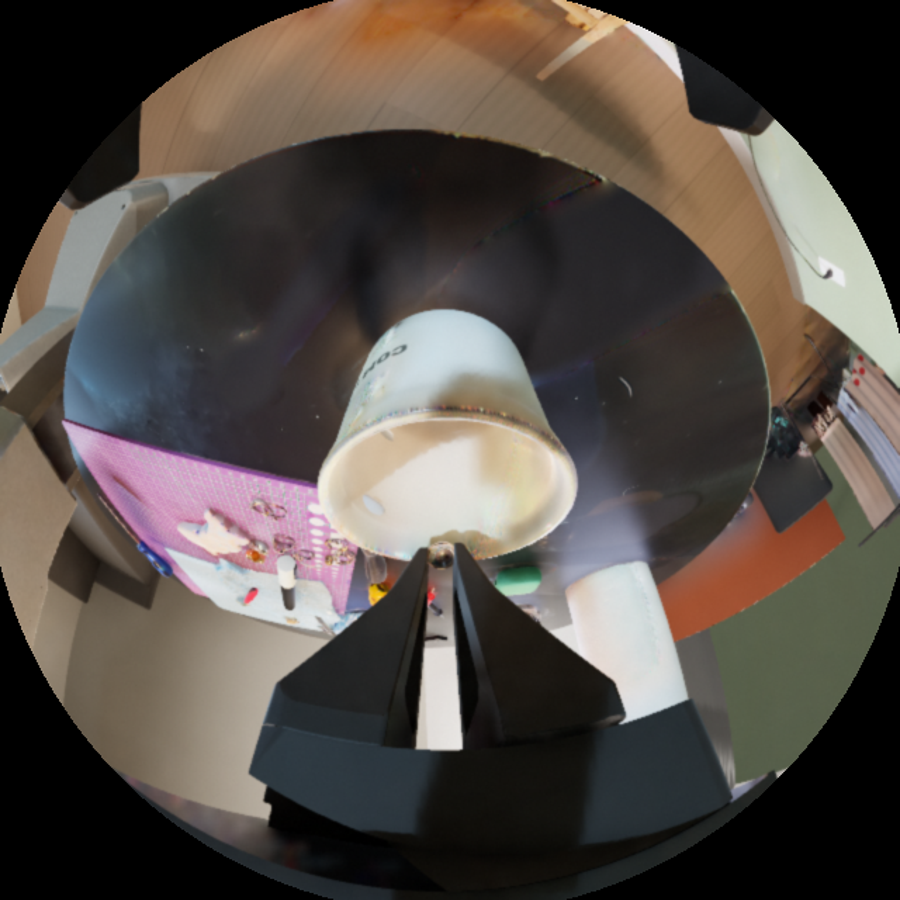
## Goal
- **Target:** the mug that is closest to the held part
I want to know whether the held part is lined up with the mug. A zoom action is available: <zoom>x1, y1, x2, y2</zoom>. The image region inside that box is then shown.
<zoom>240, 300, 630, 690</zoom>
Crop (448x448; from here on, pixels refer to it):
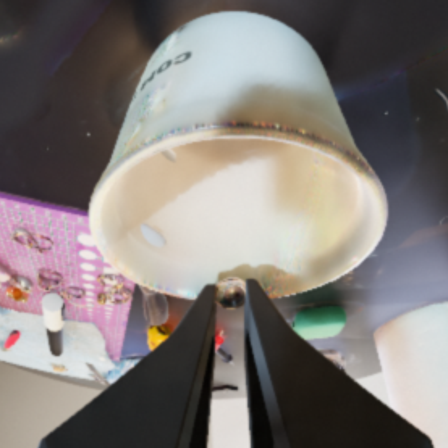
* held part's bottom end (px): (231, 291)
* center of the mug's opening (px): (235, 244)
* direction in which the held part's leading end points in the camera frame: [-0.05, -0.40, 0.91]
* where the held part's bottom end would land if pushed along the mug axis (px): (231, 283)
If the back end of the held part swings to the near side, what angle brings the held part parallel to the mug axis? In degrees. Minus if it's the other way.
-22.9
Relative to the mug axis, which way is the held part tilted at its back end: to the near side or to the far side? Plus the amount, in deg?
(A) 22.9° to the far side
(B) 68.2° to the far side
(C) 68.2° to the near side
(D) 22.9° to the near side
D
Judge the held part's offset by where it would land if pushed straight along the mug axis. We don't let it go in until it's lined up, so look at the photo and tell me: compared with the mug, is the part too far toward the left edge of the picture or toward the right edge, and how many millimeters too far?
Toward the left edge, 1.7 mm
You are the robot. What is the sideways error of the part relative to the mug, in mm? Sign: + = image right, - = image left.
-1.7 mm
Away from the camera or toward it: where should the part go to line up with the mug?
Toward it
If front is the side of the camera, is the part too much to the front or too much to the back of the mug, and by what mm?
Too much to the back, 22.9 mm.
